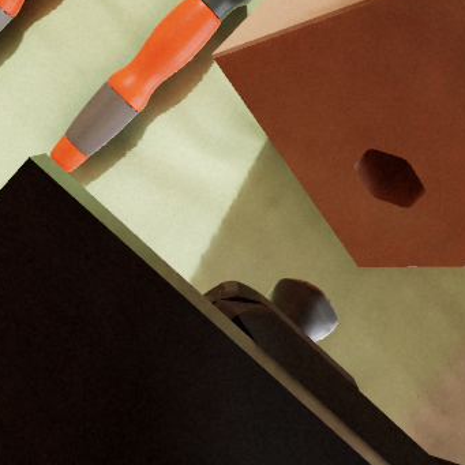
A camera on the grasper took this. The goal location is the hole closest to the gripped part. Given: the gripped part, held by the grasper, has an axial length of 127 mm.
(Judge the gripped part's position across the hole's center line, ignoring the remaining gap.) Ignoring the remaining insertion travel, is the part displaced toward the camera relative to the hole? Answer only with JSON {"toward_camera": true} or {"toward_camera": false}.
{"toward_camera": true}
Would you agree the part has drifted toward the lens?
Yes
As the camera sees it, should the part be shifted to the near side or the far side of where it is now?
the far side
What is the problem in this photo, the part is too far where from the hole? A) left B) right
B
